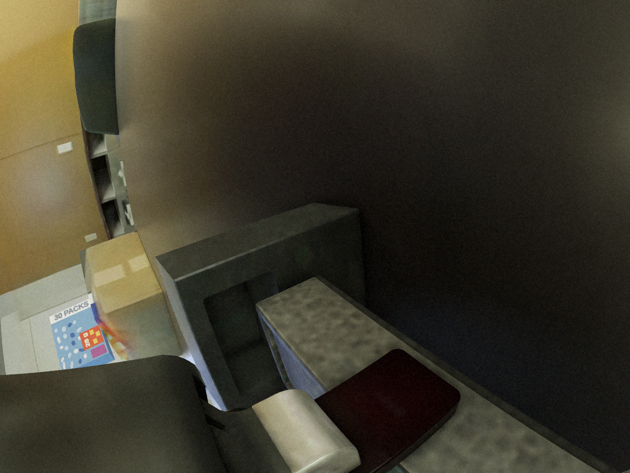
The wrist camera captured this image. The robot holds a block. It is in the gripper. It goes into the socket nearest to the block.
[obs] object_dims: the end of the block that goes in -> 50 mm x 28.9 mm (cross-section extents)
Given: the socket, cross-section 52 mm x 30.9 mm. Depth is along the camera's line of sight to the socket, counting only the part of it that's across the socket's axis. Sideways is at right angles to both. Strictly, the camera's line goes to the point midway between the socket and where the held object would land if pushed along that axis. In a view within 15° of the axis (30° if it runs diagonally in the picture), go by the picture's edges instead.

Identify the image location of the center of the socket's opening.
[254, 338]
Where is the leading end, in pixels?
[298, 332]
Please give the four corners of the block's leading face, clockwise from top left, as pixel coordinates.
[253, 302], [318, 272], [332, 354], [281, 382]
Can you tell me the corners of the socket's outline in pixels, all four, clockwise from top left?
[202, 299], [273, 268], [295, 365], [240, 398]
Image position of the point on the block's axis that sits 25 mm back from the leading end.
[331, 367]
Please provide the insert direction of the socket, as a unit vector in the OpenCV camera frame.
[-0.65, -0.17, 0.74]
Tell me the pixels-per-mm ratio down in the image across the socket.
2.4
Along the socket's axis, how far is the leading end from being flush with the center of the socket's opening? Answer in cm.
0.55 cm
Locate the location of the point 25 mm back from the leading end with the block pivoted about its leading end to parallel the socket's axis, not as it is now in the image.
[339, 358]
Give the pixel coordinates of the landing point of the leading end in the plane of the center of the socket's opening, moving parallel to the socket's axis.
[290, 327]
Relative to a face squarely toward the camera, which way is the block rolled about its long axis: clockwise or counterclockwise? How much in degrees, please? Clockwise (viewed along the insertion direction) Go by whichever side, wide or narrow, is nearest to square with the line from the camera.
21° clockwise
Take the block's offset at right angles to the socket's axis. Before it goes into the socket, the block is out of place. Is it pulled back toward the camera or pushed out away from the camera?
Pushed out
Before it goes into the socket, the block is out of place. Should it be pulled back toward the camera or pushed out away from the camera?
Pulled back
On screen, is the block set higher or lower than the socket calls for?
higher
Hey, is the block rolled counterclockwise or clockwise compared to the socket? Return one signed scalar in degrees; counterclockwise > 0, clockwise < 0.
4
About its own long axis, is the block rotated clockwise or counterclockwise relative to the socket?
counterclockwise
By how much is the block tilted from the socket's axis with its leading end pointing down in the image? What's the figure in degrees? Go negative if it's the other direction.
-10
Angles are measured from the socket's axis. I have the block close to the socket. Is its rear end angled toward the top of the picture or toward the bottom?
Bottom
